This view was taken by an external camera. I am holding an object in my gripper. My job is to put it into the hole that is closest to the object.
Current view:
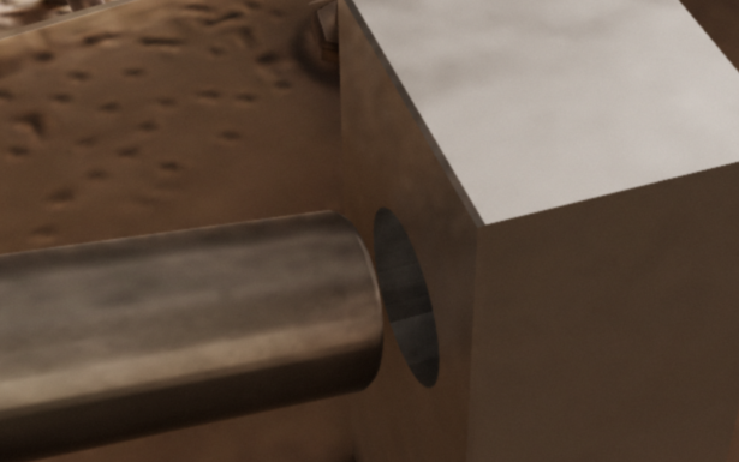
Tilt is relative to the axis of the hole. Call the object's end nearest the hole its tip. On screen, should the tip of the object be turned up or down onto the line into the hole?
up
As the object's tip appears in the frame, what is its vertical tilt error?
Tip tilted down
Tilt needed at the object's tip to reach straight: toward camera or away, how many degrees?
Toward, 8°
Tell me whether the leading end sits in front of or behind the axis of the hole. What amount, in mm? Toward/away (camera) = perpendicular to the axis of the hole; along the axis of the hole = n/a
2.2 mm in front
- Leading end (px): [348, 300]
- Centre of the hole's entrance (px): [404, 297]
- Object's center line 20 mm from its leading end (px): [157, 333]
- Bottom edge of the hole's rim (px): [429, 389]
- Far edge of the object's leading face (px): [318, 307]
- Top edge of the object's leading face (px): [332, 208]
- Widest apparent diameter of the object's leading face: 184 px
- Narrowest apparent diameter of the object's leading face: 63 px
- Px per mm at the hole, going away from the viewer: 2.2
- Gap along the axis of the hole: 6.6 mm
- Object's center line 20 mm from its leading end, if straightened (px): [156, 350]
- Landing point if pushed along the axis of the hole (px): [406, 284]
